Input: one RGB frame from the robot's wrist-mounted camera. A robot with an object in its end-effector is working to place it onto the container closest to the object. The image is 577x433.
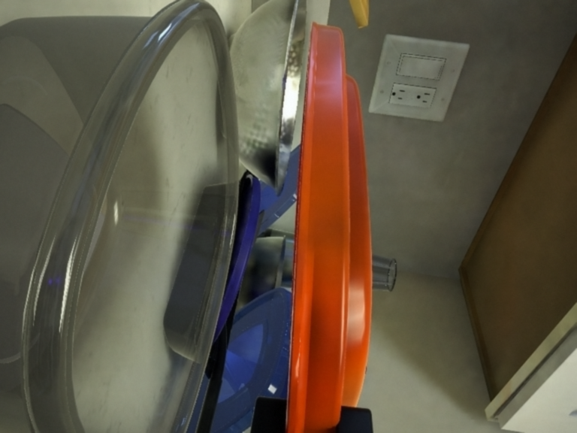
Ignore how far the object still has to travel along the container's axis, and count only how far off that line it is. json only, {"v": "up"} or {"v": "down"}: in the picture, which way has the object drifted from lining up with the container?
{"v": "up"}

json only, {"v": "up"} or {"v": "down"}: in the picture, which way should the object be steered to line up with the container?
{"v": "down"}

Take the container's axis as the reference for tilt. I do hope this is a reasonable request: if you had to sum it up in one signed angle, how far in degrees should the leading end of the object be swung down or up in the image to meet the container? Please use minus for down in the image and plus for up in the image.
+5°
